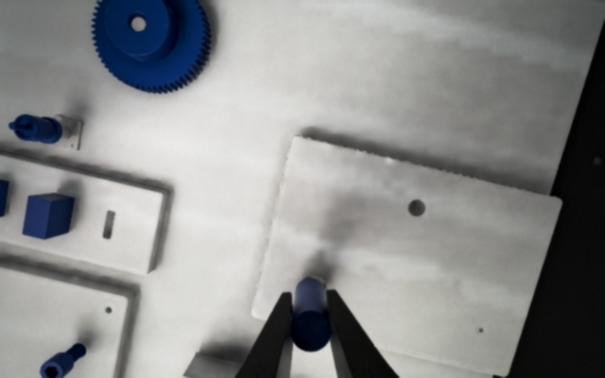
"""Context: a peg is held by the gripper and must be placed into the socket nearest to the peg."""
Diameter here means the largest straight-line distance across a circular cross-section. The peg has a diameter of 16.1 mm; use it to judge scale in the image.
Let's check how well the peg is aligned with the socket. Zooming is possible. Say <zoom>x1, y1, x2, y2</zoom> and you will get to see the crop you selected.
<zoom>230, 248, 360, 378</zoom>
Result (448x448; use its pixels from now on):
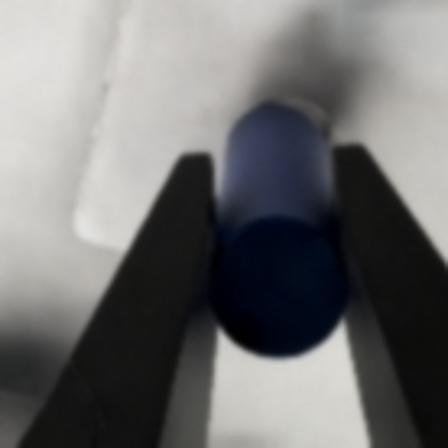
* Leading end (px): [275, 153]
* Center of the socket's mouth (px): [287, 147]
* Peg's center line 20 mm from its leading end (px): [275, 197]
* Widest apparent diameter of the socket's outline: 104 px
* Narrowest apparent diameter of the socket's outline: 99 px
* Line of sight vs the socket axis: 23°
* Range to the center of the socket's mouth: 17.8 cm
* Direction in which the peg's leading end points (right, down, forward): [0.02, 0.03, 1.00]
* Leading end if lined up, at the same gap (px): [287, 154]
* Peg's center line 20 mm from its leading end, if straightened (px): [275, 214]
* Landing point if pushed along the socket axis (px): [274, 147]
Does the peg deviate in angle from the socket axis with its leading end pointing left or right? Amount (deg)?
0°
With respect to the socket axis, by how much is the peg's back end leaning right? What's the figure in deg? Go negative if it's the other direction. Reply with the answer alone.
0
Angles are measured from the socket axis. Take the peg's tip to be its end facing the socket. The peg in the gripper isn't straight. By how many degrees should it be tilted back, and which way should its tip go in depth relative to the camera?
7°, tip toward the camera
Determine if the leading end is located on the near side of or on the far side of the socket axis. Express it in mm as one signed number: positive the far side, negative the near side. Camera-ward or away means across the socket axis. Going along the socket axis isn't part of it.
-0.2
